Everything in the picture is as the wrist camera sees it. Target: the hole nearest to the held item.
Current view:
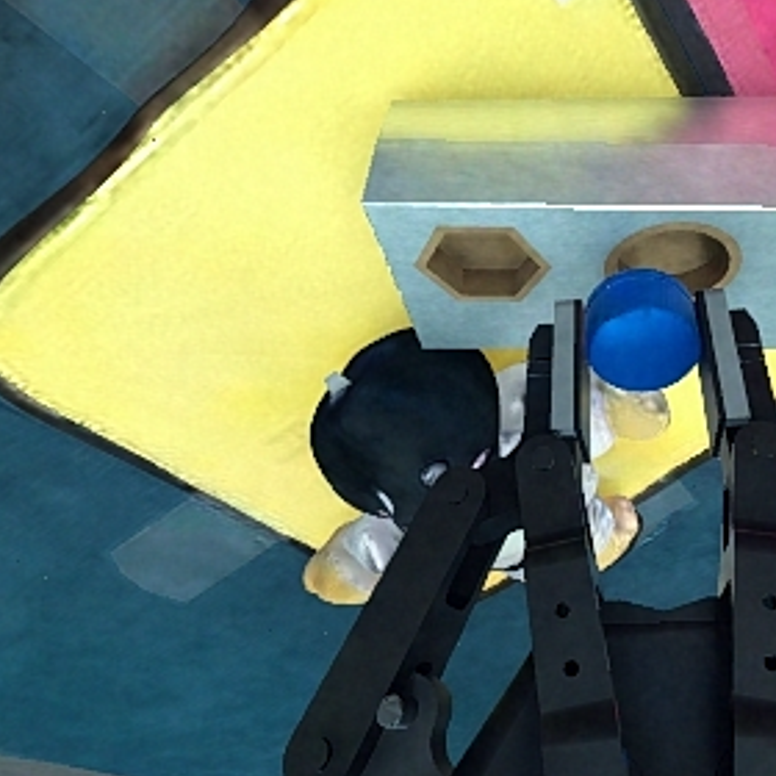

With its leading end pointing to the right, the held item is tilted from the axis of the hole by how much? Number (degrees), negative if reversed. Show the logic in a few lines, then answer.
Leading end at (639, 312)
10 mm back along its center line: (641, 336)
If it were straight, that would be at (641, 344)
The difference has a component of 0.8 px to the right
At about 3.82 px/mm, that's 0.8 / 3.82 = 0.2 mm
Its back end leans asin(0.2 / 10) = 1° that way, so its leading end points to the left
Answer: -1
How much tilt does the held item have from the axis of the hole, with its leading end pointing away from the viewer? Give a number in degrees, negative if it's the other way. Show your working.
If it were straight, the held item would be seen about 57° from end-on
It's seen about 38° from end-on
Its back end leans 57 - 38 = 19° toward the viewer, so its leading end points away from the viewer
Answer: 19
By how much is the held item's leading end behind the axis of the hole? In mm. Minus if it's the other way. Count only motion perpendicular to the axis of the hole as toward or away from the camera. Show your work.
Leading end at (639, 312), hole at (672, 268)
Gap along the axis ≈ 19.8 mm
Pushed straight in, it lands at (634, 256)
Its miss has a component of 16.6 px toward the viewer
Scale that way ≈ 2.09 px/mm
Offset = 16.6 / 2.09 = 7.9 mm
Answer: -7.9
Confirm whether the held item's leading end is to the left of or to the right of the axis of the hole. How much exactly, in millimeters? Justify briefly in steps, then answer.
Leading end at (639, 312), hole at (672, 268)
Gap along the axis ≈ 19.8 mm
Pushed straight in, it lands at (634, 256)
Its miss has a component of 36.4 px to the left
Scale that way ≈ 3.4 px/mm
Offset = 36.4 / 3.4 = 10.7 mm
Answer: left, 10.7 mm
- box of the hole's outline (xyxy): [615, 230, 730, 300]
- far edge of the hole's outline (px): (674, 300)
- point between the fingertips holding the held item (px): (640, 334)
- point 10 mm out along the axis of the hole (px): (675, 295)
